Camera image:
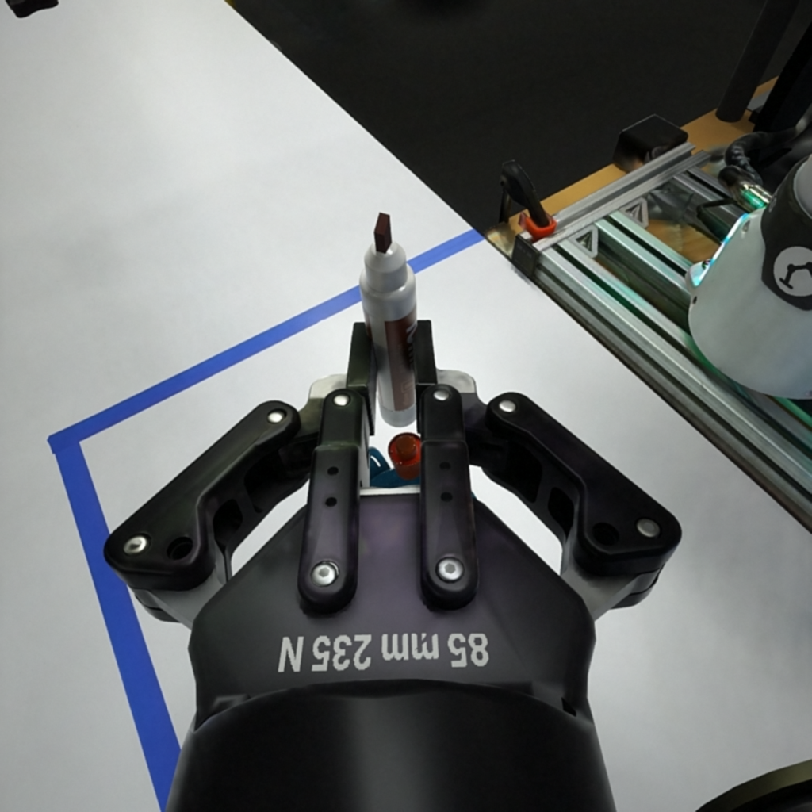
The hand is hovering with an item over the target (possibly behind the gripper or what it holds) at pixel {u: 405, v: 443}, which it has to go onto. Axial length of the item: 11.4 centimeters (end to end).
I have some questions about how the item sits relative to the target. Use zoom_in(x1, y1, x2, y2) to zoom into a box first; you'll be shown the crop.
zoom_in(330, 350, 450, 470)
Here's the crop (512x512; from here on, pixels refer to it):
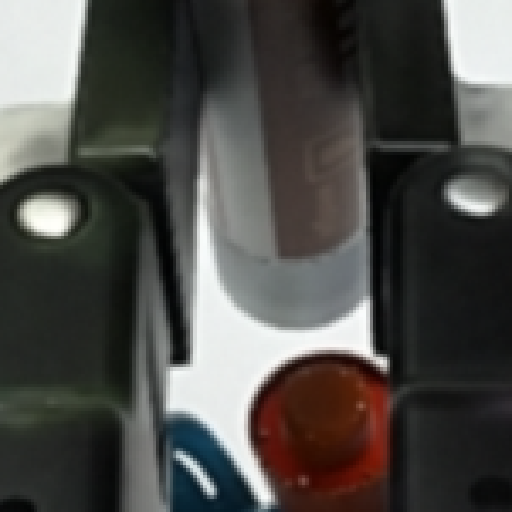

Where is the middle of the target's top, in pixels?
[325, 399]

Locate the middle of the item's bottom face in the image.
[298, 256]

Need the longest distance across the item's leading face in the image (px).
168

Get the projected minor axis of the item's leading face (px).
149

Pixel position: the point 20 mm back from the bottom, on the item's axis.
[290, 169]

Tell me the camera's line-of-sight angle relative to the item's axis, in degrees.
26

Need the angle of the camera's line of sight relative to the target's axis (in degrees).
27

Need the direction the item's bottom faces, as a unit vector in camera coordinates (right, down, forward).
[0.03, 0.44, 0.90]

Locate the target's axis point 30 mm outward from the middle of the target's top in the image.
[309, 266]

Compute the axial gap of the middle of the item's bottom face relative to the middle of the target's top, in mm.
18.7

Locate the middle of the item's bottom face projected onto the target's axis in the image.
[315, 320]

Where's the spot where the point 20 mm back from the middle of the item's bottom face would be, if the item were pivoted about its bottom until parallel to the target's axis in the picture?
[285, 155]

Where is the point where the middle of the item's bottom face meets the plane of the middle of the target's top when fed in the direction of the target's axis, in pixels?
[309, 338]

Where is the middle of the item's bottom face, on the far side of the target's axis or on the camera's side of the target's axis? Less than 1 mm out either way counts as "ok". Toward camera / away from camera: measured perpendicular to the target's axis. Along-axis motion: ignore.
far side

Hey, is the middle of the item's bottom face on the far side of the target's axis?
yes

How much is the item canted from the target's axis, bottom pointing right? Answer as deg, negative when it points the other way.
-1

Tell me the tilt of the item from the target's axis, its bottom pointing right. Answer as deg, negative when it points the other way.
-1

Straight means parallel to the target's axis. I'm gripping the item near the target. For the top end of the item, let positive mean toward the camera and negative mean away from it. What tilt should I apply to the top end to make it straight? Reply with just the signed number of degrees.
-5

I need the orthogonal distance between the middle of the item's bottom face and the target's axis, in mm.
8.1
